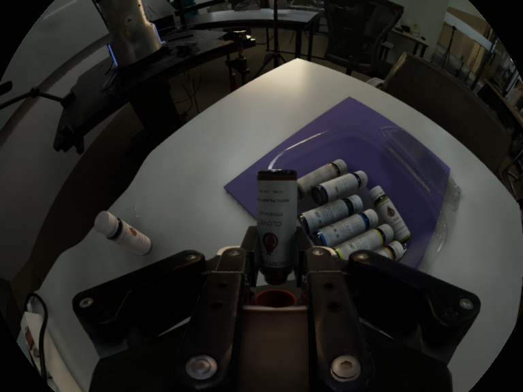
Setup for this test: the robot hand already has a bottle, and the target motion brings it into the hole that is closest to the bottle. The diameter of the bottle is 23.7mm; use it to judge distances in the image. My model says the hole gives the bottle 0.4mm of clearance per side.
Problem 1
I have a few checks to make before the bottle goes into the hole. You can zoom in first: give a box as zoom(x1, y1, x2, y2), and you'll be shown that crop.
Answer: zoom(190, 150, 380, 340)
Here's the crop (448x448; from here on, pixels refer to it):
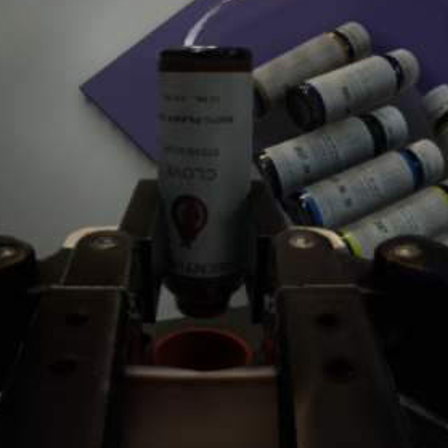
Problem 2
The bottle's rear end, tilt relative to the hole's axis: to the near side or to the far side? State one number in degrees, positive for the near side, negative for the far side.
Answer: 1
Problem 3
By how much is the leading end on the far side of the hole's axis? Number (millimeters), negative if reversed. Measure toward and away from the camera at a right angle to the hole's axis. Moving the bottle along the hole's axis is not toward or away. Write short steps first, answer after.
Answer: Leading end at x=202, y=303, hole at x=202, y=353
Gap along the axis ≈ 12.3 mm
Pushed straight in, it lands at x=200, y=339
Its miss has a component of 14.4 px to the far side
Scale that way ≈ 1.94 px/mm
Offset = 14.4 / 1.94 = 7.4 mm
Answer: 7.4
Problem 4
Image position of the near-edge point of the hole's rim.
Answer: x=200, y=380
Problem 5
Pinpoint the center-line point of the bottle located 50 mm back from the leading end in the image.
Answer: x=204, y=126
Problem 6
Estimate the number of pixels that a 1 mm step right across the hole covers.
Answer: 3.7
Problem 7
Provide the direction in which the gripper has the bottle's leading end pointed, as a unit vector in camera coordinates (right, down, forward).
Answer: [0.00, 0.99, 0.10]
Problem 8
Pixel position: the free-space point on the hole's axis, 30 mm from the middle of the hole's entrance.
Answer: x=207, y=257
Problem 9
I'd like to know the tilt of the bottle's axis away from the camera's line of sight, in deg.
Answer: 60 degrees
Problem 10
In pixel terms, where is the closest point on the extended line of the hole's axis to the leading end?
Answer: x=204, y=317
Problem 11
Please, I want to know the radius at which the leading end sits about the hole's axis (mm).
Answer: 7.5 mm
